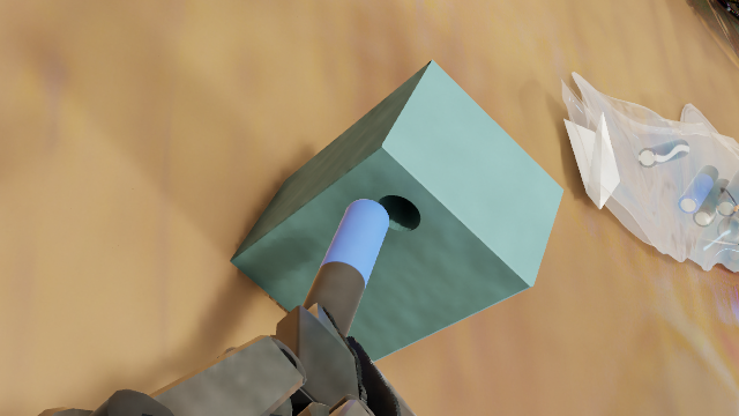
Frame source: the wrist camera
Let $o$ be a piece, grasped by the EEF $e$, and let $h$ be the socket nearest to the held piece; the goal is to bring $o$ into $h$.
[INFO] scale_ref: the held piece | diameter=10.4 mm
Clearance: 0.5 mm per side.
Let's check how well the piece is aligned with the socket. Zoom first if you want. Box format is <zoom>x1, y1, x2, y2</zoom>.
<zoom>250, 120, 500, 370</zoom>
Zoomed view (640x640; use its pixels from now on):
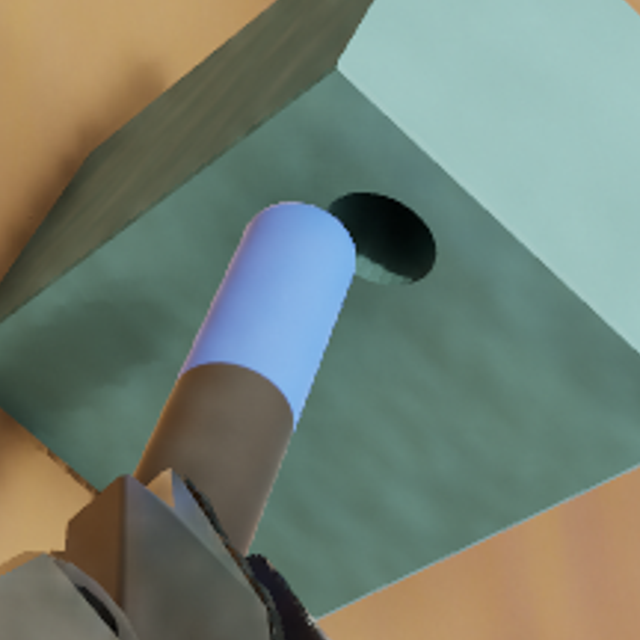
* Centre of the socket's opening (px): (379, 239)
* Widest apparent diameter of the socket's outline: 121 px
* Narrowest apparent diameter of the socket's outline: 84 px
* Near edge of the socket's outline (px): (399, 201)
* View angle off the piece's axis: 38 deg
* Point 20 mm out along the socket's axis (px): (302, 386)
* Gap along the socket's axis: 7.9 mm
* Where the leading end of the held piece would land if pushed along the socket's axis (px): (334, 186)
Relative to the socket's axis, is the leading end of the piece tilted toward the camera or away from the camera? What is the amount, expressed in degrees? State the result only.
9 deg away
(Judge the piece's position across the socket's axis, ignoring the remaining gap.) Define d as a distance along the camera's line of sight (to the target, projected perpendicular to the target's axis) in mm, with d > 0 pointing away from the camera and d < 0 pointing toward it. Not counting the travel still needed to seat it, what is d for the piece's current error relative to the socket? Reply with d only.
-3.4
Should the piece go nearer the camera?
No
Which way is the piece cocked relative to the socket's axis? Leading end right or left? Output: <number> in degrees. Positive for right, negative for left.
-4
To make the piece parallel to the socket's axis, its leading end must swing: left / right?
Right
